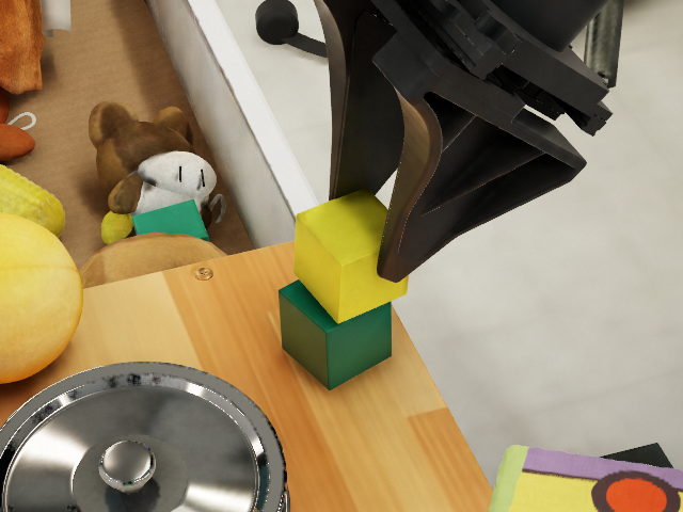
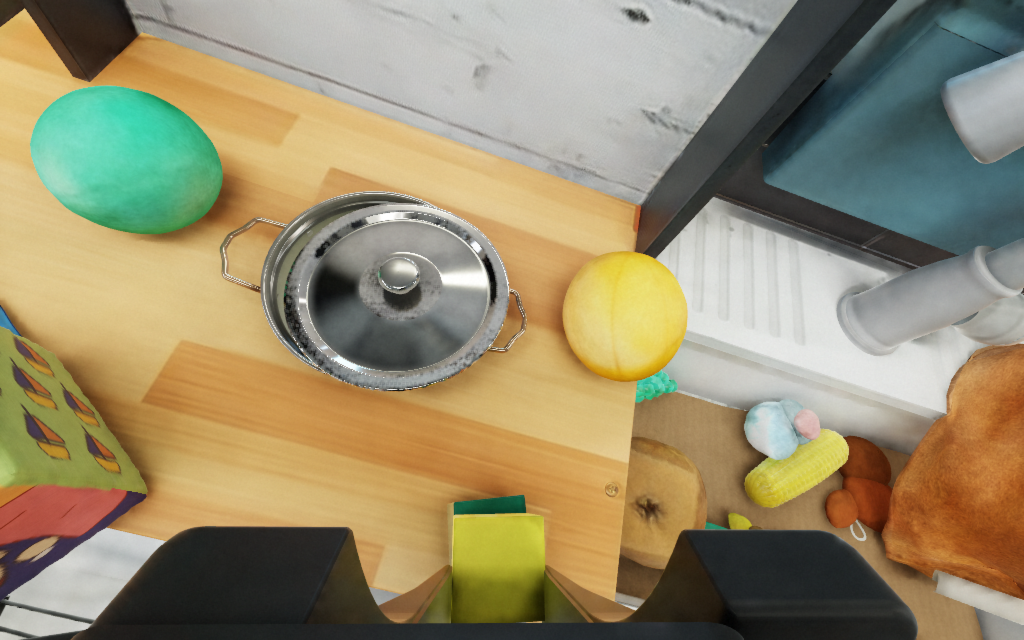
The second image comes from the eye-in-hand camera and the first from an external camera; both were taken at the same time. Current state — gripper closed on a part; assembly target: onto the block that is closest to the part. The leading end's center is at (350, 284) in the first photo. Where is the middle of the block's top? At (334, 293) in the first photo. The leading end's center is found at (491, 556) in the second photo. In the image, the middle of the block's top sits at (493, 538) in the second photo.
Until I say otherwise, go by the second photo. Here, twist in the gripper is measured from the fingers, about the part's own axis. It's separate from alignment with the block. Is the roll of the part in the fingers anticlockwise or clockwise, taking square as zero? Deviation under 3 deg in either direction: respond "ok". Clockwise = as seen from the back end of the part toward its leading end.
ok
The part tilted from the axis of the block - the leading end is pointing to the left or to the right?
Right
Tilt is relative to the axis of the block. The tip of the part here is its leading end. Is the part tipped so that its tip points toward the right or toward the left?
Its tip points toward the right.
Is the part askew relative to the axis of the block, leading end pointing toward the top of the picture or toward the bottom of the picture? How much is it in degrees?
Up, 2 deg
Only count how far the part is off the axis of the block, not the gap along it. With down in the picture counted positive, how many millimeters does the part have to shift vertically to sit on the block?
-6.1 mm
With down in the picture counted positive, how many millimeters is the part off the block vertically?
6.1 mm
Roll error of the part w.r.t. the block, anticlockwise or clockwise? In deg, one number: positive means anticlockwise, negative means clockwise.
-4
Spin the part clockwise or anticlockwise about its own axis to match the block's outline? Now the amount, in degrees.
Anticlockwise, 4 deg
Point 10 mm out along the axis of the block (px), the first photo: (333, 271)
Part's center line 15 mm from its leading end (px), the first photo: (352, 253)
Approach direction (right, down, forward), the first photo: [0.02, 0.76, 0.65]
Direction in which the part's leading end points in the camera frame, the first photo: [-0.05, 0.72, 0.69]
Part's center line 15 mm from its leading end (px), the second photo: (495, 562)
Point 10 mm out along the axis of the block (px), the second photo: (498, 539)
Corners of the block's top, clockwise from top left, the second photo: (453, 501), (525, 494), (533, 576), (456, 587)
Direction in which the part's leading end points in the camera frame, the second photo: [-0.14, 0.38, 0.92]
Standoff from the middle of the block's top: 2.0 mm
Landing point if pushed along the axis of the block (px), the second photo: (490, 556)
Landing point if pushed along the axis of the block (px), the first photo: (350, 288)
